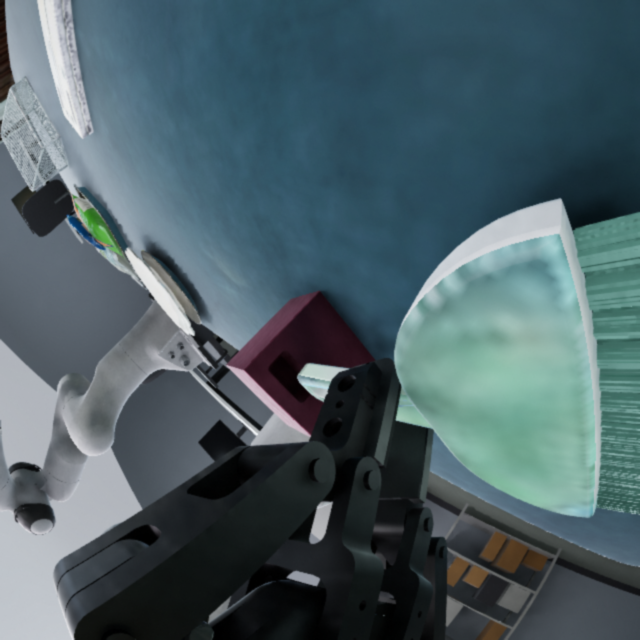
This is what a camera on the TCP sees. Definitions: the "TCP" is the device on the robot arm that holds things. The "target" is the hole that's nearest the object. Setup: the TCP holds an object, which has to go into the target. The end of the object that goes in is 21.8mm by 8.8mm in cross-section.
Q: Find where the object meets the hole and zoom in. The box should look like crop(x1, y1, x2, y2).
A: crop(260, 270, 470, 480)
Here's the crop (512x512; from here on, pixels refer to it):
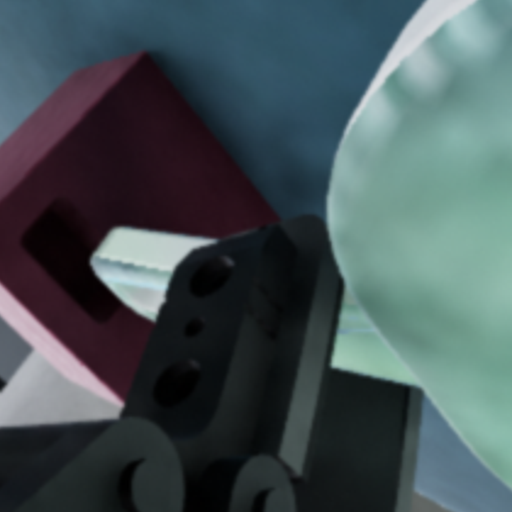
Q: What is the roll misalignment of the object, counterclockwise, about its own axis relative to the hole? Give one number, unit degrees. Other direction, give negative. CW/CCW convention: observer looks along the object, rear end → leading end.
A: 3.3
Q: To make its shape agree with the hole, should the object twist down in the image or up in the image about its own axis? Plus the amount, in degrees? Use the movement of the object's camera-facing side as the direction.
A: 3.3 deg up
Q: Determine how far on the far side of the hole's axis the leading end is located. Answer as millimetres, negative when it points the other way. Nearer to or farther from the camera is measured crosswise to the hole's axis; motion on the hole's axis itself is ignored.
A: 6.5
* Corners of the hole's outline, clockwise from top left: [61, 191], [142, 279], [101, 328], [16, 240]
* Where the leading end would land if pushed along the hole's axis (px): [108, 270]
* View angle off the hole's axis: 25.5 deg
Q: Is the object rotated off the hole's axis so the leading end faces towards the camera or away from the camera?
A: Towards
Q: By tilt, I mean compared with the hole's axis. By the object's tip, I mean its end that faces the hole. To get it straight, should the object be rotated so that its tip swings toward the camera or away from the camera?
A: Away from the camera
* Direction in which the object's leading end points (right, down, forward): [-0.59, 0.03, 0.81]
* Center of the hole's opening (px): [81, 261]
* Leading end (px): [120, 272]
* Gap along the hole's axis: 5.2 mm
